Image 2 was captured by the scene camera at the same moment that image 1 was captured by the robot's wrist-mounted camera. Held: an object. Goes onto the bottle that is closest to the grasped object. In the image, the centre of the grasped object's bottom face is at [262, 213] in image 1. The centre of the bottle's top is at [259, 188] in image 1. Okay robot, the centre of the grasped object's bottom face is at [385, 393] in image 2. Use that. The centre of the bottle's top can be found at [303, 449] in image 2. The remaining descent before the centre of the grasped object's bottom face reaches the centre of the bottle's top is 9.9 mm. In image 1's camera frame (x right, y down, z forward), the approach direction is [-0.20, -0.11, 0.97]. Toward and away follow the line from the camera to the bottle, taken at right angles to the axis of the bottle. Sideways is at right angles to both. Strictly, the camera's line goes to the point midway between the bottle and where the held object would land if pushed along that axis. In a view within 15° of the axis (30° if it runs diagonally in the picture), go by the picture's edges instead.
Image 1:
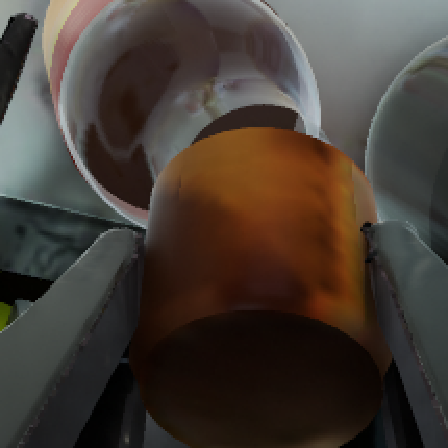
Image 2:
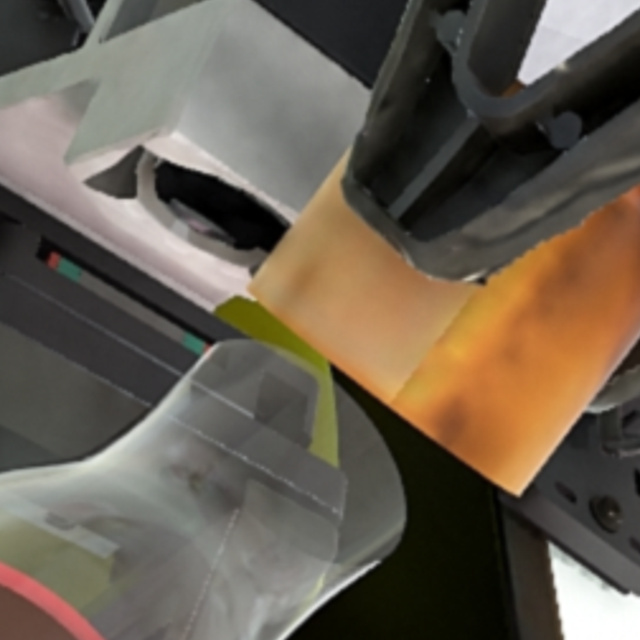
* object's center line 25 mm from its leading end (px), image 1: [260, 364]
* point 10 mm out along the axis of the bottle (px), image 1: [277, 209]
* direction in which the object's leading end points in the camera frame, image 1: [0.05, -0.54, 0.84]
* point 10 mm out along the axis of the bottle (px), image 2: [370, 391]
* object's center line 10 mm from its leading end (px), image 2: [448, 308]
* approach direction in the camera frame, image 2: [-0.71, 0.52, 0.47]
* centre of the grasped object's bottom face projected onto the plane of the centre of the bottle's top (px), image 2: [319, 450]
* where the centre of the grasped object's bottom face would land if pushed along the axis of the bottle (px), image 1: [245, 192]

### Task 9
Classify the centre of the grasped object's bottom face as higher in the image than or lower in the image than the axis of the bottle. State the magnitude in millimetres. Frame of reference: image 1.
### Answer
lower, 0.5 mm

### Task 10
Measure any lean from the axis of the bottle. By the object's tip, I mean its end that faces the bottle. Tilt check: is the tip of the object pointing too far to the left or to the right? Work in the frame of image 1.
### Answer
right

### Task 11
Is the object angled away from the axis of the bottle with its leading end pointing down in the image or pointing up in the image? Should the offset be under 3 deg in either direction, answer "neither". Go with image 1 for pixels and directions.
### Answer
up

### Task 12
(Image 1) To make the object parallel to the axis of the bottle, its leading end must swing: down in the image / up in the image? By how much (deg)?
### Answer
down, 27 deg

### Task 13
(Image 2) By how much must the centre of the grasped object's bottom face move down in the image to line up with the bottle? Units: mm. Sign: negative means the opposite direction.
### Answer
-1.0

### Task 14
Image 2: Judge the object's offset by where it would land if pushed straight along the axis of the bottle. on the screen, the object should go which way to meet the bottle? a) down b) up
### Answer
b

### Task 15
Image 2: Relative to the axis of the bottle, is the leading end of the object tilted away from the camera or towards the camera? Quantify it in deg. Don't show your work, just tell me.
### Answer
towards, 28 deg

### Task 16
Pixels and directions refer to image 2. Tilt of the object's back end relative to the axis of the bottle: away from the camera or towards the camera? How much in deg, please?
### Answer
away, 28 deg
